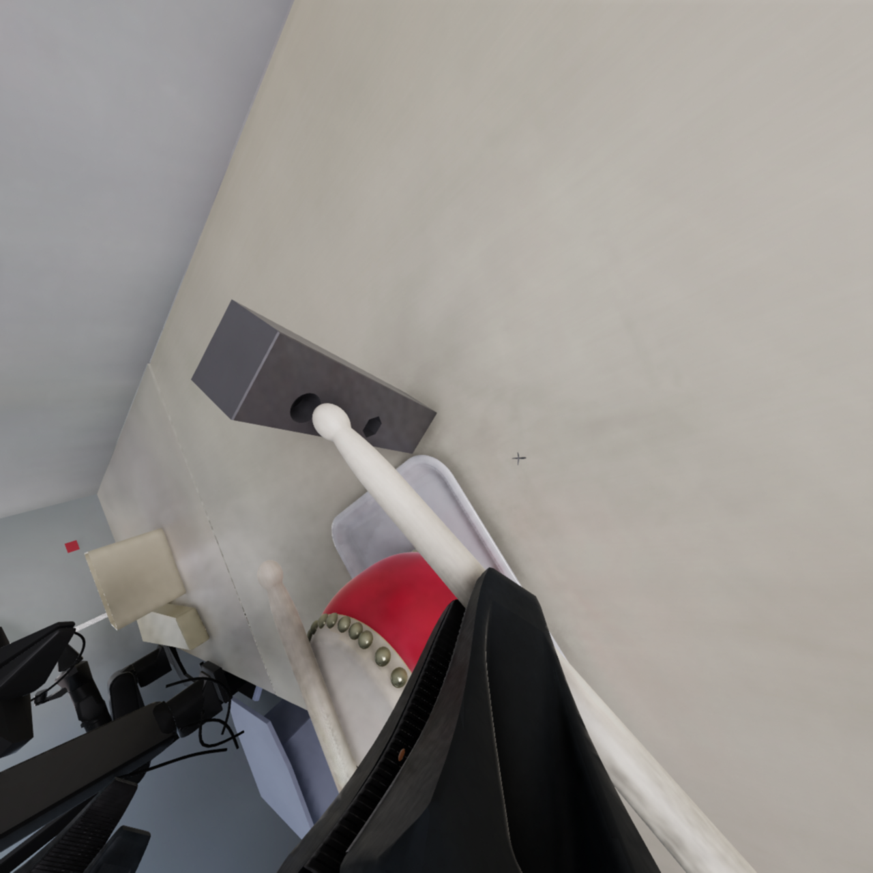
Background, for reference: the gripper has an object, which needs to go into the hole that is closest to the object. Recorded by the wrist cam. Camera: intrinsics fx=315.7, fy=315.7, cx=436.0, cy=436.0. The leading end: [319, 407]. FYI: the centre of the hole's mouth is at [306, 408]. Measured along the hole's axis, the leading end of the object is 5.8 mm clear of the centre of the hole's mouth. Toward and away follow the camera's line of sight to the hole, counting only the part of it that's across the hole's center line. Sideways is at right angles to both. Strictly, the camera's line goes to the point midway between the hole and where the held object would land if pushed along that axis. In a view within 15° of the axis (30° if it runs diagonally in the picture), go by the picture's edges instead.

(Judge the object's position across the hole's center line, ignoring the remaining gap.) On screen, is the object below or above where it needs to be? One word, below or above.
above

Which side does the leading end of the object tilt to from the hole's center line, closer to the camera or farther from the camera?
Closer

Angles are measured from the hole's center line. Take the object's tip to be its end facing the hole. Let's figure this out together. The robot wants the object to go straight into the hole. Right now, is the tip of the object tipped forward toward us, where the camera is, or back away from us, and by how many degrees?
Forward toward us, 9 degrees.

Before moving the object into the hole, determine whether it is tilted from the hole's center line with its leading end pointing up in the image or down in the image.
Up

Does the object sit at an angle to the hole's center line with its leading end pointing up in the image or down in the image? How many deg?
9° up

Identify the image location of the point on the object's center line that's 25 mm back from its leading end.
[352, 445]

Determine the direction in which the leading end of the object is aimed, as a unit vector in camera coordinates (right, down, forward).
[-0.67, -0.68, 0.29]

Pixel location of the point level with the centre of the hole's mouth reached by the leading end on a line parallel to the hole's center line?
[311, 401]
